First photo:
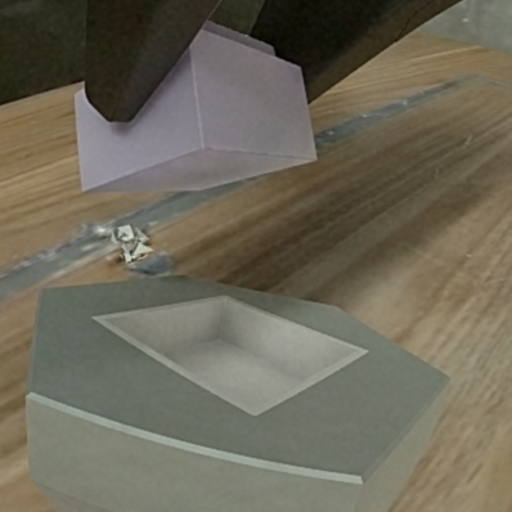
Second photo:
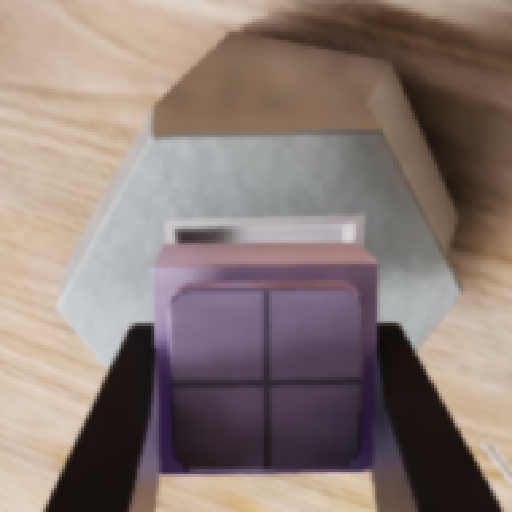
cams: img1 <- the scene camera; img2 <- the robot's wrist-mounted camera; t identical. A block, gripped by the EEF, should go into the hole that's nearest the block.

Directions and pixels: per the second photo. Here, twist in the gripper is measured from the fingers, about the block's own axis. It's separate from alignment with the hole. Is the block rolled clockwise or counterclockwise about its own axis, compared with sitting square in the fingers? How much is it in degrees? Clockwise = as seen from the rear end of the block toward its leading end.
Counterclockwise, 0.4°
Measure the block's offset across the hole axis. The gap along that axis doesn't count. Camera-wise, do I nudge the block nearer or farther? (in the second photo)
farther
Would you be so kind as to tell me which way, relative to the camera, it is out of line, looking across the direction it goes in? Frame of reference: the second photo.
Toward the camera
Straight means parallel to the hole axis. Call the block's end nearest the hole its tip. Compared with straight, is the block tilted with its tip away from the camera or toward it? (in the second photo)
It's tilted with its tip away from the camera.
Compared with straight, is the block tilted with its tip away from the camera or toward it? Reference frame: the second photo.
It's tilted with its tip away from the camera.
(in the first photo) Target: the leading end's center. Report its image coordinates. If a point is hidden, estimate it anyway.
[200, 175]
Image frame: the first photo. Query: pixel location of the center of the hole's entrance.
[235, 338]
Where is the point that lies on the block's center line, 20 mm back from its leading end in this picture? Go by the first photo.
[187, 73]
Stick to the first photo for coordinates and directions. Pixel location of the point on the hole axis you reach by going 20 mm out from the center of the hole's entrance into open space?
[254, 233]
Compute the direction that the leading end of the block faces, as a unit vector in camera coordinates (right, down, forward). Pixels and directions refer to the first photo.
[0.15, 0.99, -0.06]
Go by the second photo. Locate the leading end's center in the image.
[261, 337]
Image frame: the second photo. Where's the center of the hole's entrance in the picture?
[264, 301]
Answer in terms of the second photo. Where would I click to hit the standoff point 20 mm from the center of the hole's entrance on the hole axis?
[276, 363]
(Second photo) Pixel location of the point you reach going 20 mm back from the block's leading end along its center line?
[266, 375]
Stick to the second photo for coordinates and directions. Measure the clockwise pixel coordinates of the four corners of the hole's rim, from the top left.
[175, 228], [355, 222], [343, 365], [181, 373]
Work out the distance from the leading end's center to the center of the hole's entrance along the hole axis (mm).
28 mm
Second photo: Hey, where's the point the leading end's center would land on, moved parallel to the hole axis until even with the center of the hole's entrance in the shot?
[247, 251]
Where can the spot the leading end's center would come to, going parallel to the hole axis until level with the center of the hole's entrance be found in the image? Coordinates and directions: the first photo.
[178, 319]
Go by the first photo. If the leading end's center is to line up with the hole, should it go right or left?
Right
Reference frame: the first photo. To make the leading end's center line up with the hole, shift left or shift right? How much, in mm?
Right, 11 mm
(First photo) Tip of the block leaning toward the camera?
Yes
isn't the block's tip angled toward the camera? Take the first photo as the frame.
yes
